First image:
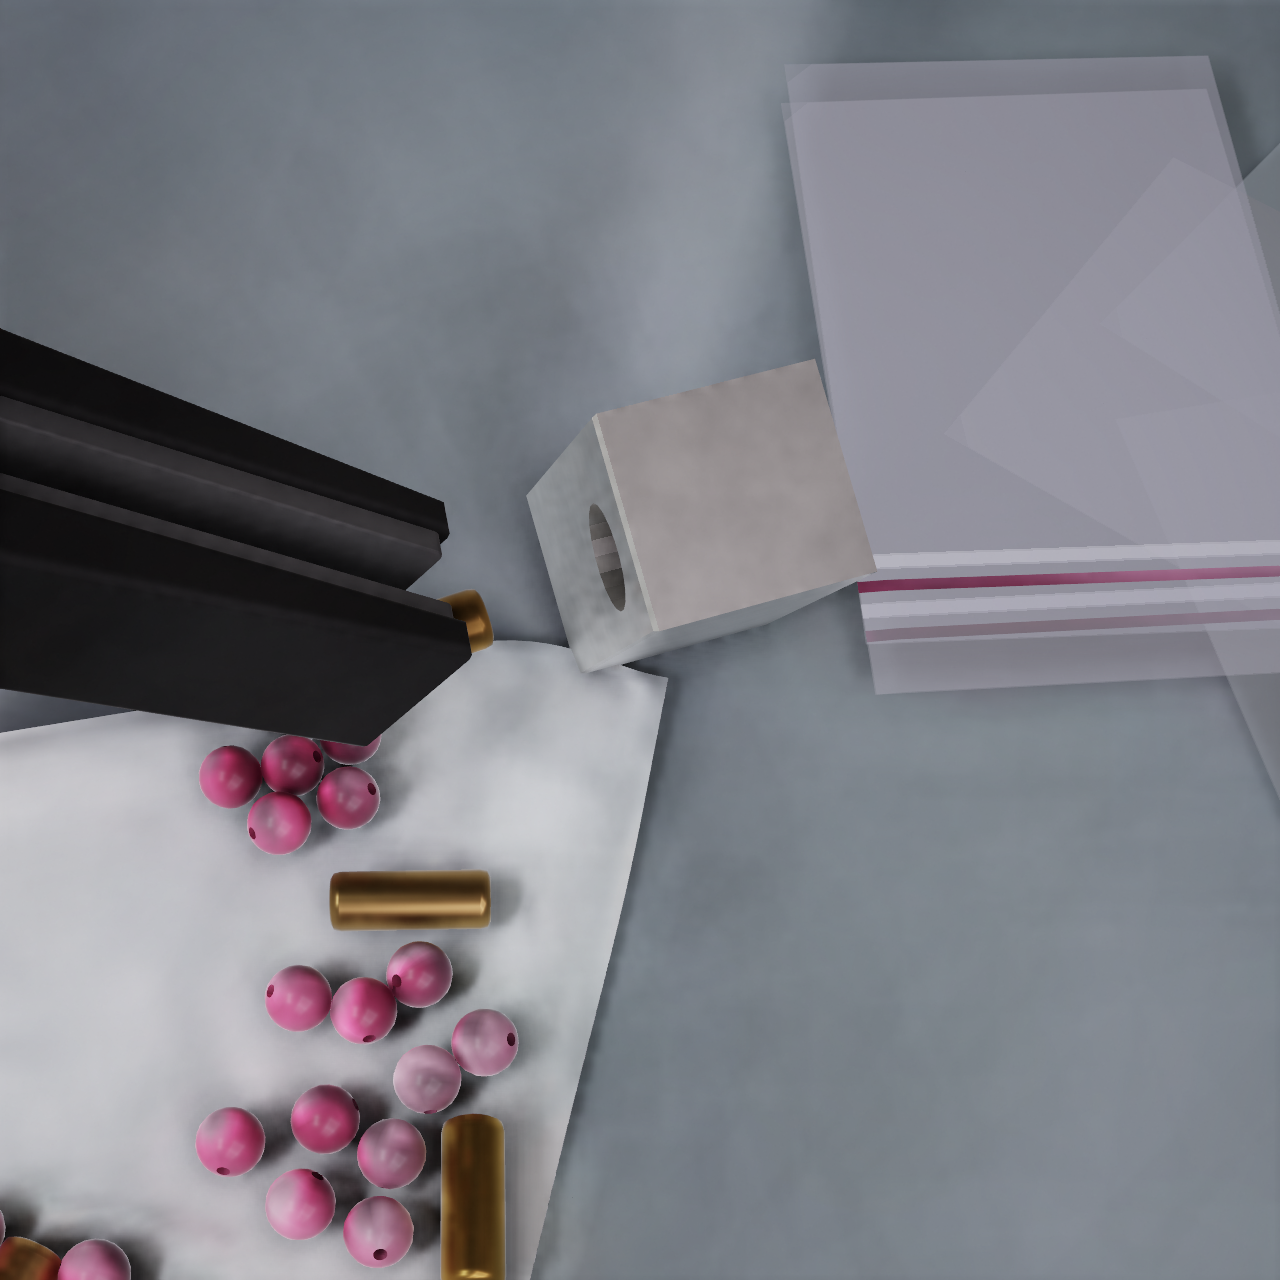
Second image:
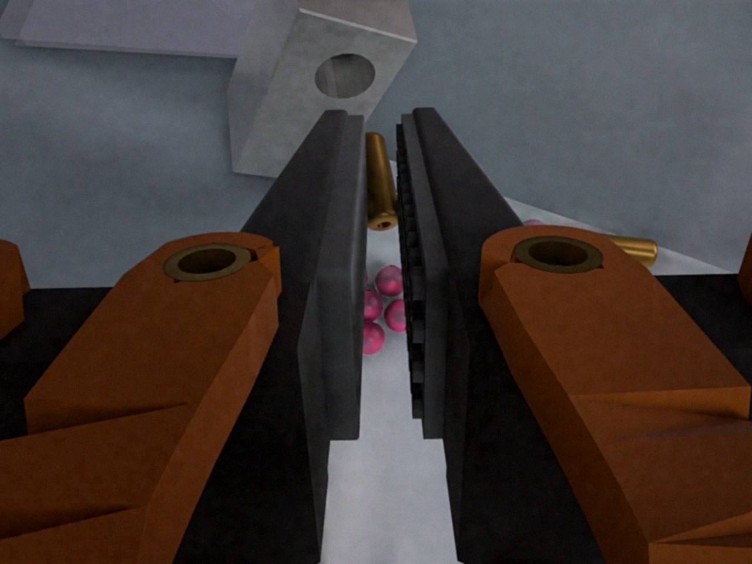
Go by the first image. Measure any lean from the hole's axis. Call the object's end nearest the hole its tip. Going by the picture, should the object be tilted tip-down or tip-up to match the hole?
tip-down
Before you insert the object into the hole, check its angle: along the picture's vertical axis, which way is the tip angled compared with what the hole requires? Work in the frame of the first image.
Up
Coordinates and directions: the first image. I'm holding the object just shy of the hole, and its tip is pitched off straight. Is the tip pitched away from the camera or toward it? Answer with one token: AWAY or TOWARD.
TOWARD
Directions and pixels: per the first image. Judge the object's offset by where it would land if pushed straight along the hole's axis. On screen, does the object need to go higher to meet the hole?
Yes
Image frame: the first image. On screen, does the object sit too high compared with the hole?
No
